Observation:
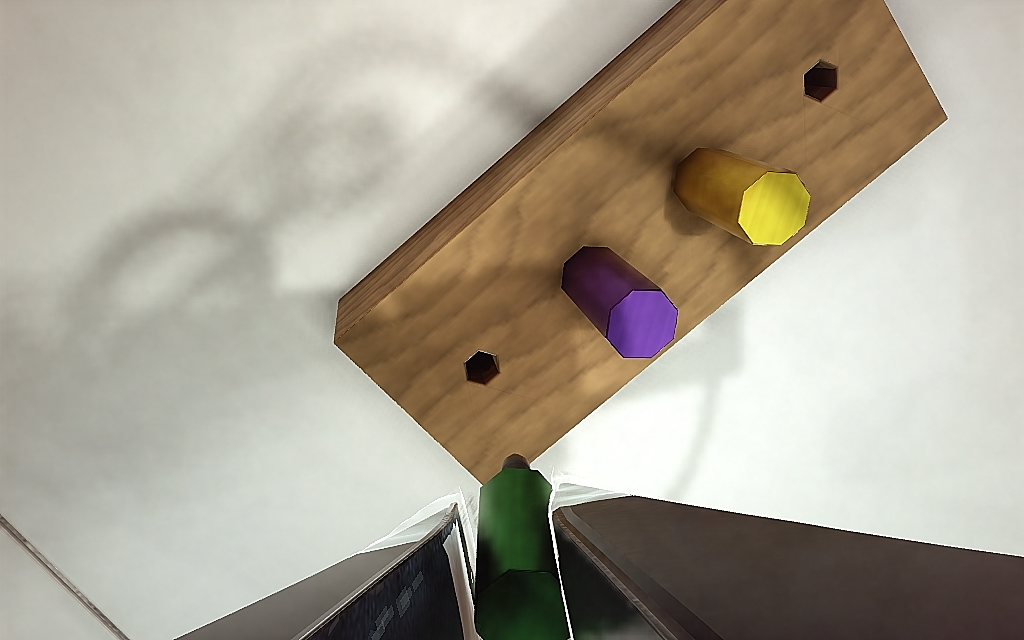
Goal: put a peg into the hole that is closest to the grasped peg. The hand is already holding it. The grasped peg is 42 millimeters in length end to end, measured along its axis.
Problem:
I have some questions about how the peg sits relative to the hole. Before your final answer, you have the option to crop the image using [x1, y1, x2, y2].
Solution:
[360, 280, 650, 570]
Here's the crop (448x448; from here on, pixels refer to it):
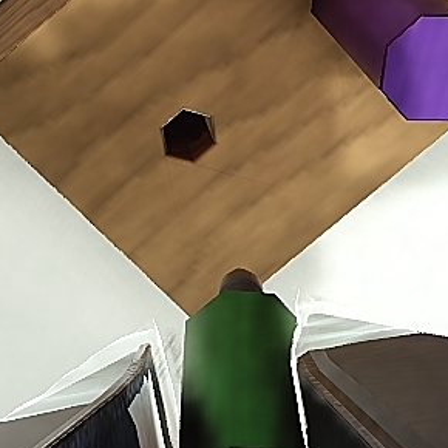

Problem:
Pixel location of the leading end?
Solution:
(239, 274)

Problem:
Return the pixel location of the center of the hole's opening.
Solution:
(188, 136)

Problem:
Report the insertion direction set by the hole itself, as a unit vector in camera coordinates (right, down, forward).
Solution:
[-0.17, -0.33, 0.93]

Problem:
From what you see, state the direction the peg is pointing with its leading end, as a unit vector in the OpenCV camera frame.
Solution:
[-0.02, -0.23, 0.97]

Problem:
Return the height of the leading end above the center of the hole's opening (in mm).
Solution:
21.6

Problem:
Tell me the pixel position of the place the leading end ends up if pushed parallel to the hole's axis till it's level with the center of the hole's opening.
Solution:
(208, 186)

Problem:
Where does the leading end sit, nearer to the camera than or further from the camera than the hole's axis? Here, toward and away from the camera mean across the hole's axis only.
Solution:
Further

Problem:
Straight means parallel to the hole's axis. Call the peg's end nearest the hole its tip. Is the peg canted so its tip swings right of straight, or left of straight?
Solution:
Right

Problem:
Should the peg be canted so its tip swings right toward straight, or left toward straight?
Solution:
Left

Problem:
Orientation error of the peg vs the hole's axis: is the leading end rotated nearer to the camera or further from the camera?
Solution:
Further

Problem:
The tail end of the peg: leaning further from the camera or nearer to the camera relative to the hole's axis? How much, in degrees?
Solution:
8° nearer

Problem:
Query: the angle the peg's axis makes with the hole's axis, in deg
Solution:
10
